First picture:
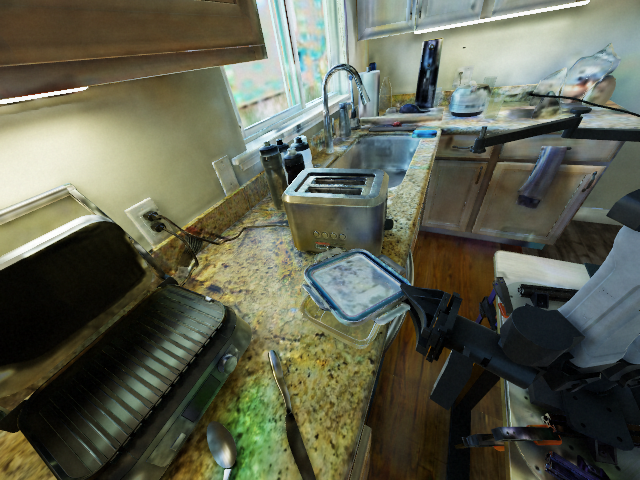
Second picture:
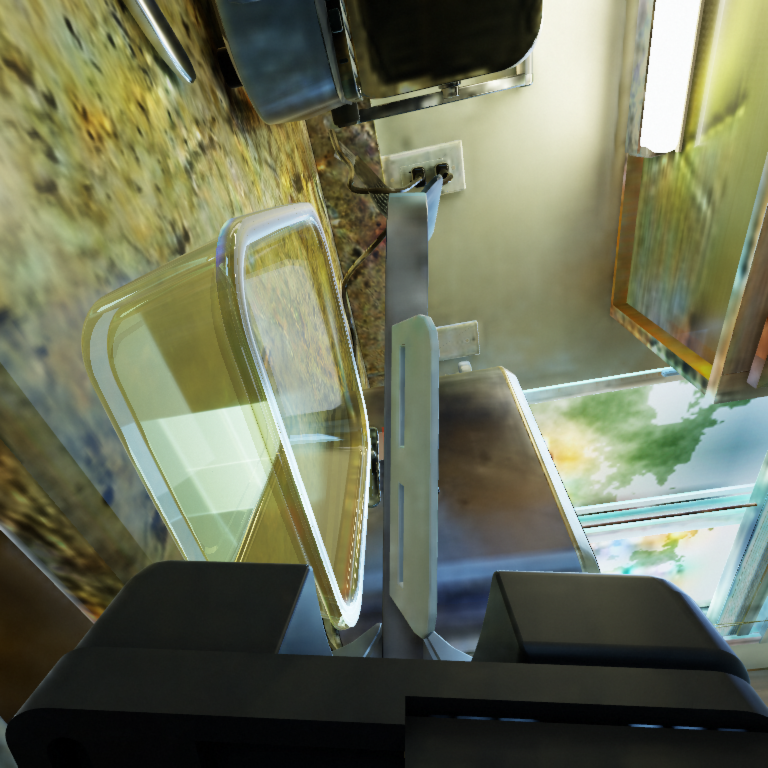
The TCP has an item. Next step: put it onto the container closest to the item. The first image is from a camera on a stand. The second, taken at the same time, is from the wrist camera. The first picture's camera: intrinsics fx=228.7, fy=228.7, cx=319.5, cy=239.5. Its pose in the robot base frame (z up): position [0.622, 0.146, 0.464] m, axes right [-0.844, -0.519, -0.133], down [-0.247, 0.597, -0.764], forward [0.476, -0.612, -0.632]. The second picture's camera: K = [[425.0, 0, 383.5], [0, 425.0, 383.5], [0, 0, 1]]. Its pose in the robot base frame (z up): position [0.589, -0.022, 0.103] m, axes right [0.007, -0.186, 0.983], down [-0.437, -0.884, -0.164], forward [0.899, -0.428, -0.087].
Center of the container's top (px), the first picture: [347, 297]
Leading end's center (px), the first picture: [355, 282]
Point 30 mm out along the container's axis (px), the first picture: [346, 288]
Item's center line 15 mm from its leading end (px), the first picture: [355, 277]
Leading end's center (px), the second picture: [392, 429]
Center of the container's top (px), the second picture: [333, 385]
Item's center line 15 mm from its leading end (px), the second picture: [423, 429]
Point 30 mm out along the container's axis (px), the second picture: [395, 374]
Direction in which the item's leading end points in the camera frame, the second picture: [-1.00, -0.01, 0.05]
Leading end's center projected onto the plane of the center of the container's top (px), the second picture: [344, 436]
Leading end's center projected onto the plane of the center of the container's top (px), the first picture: [355, 289]
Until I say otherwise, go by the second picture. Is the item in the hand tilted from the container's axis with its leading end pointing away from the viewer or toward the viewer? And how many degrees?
3° toward
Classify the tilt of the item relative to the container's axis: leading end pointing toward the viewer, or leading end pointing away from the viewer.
Toward
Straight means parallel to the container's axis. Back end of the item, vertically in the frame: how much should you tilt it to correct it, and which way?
10°, up
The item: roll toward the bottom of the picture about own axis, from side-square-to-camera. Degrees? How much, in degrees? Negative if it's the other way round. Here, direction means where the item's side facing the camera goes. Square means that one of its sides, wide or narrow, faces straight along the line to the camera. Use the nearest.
6
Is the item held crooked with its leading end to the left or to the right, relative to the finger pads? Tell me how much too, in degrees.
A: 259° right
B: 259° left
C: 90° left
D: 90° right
C
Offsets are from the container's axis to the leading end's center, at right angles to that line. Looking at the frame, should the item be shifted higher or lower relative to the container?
Higher
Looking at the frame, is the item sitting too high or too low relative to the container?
Too low
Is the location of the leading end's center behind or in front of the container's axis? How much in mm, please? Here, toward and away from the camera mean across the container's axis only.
Unclear from this view: somewhere between 2.0 mm behind and 12.0 mm behind. A closer look or another angle would help.
